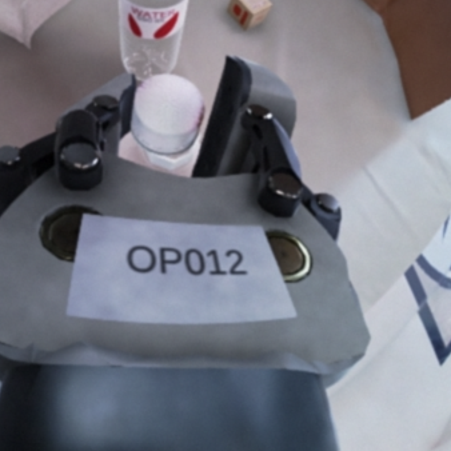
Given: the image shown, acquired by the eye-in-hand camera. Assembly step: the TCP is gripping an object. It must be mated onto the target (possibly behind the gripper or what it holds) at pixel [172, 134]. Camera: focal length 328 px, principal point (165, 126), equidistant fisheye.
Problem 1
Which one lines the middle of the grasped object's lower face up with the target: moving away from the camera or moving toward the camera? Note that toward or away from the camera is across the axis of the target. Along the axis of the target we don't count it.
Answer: Toward
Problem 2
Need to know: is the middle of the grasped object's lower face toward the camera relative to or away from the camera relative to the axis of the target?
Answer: Away
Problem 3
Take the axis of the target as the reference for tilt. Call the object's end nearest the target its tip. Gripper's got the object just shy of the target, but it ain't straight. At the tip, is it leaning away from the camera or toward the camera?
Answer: Toward
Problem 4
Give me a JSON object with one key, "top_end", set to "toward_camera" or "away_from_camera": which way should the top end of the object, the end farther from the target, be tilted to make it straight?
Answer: {"top_end": "toward_camera"}
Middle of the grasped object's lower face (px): (164, 123)
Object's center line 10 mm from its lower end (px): (167, 113)
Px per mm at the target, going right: 2.1
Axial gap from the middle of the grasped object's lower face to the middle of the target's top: 3.7 mm
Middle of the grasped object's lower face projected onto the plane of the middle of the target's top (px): (164, 126)
